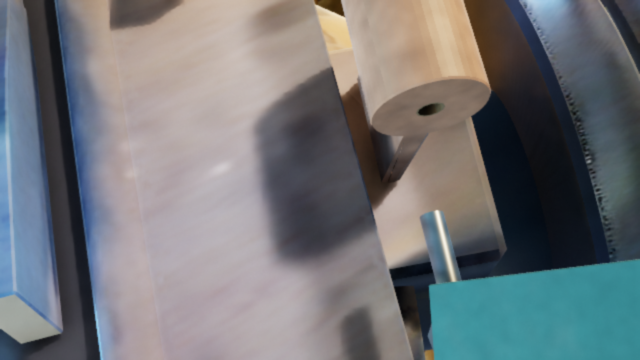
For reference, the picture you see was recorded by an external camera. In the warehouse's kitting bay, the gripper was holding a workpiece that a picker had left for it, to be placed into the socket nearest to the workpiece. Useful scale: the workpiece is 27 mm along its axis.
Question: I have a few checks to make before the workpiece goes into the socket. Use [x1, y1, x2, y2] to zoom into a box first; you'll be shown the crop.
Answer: [240, 30, 550, 340]
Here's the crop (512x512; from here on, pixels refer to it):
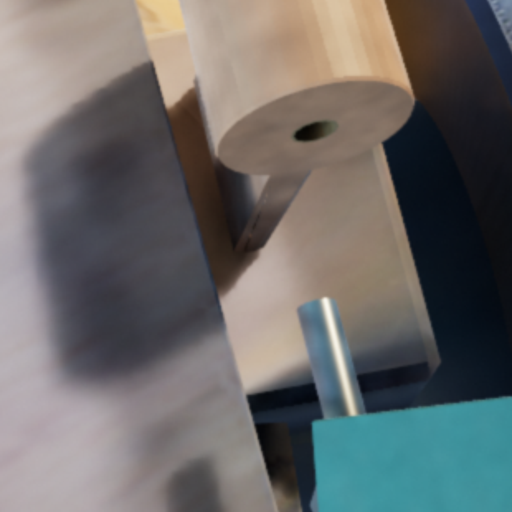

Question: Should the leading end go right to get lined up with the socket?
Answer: Yes

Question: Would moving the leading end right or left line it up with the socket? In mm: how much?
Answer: 6.6 mm right

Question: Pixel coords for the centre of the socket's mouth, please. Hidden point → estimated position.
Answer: [314, 131]

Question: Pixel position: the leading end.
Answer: [316, 305]

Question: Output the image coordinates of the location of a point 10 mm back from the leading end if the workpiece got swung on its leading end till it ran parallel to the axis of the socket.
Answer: [332, 369]

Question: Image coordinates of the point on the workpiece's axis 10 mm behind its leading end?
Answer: [332, 369]

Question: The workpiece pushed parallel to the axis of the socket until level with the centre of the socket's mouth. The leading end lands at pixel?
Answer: [273, 141]

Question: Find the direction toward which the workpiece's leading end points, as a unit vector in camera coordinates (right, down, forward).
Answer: [-0.19, -0.92, 0.34]
